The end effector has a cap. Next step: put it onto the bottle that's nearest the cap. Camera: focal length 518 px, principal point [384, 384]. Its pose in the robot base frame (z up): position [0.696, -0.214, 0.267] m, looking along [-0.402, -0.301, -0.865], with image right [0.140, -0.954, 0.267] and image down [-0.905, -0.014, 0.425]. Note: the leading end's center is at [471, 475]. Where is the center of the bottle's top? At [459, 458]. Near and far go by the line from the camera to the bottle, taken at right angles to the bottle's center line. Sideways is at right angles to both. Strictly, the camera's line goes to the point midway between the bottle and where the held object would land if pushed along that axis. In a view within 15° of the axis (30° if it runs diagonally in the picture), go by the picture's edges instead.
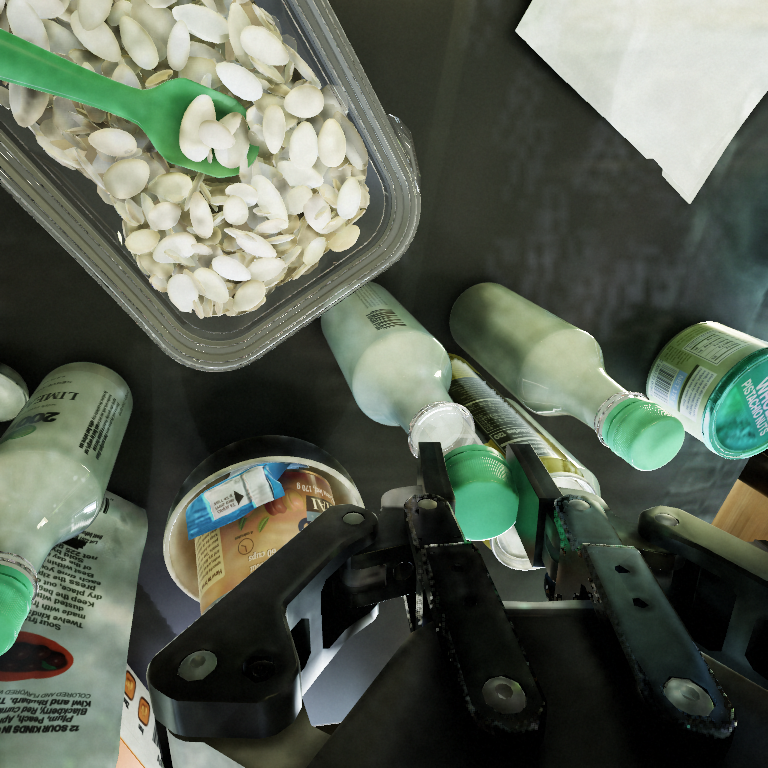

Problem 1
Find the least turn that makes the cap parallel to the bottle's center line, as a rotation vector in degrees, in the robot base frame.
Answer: [15, 3, 0]

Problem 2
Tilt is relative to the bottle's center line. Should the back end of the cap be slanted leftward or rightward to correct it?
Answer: It should be slanted rightward.

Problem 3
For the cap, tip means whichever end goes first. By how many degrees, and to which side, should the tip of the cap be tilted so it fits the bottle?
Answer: 14° to the left

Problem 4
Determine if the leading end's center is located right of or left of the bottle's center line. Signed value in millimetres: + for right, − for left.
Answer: 0.1

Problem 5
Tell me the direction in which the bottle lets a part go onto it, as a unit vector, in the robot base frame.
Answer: [0.00, 0.00, -1.00]

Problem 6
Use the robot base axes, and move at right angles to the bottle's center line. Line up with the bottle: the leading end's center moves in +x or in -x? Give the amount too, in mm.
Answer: -x, 0.2 mm

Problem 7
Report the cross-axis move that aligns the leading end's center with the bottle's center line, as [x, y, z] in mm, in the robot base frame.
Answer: [-0.2, 0.0, 0.0]

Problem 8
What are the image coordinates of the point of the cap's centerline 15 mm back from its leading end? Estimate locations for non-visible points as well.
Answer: [478, 504]

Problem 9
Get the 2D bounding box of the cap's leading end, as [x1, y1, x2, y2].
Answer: [434, 444, 508, 503]

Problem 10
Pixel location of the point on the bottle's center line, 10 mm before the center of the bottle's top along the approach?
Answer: [470, 474]

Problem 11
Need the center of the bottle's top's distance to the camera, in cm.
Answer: 18.7 cm

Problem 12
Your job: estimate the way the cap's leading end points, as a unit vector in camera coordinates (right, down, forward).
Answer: [0.00, -0.46, 0.89]

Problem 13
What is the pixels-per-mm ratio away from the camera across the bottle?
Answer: 2.2

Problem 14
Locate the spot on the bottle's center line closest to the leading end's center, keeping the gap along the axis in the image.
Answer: [471, 475]

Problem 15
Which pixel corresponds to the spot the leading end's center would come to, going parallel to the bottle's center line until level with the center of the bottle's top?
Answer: [459, 457]

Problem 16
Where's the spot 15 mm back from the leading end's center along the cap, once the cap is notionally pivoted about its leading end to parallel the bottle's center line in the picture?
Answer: [491, 502]
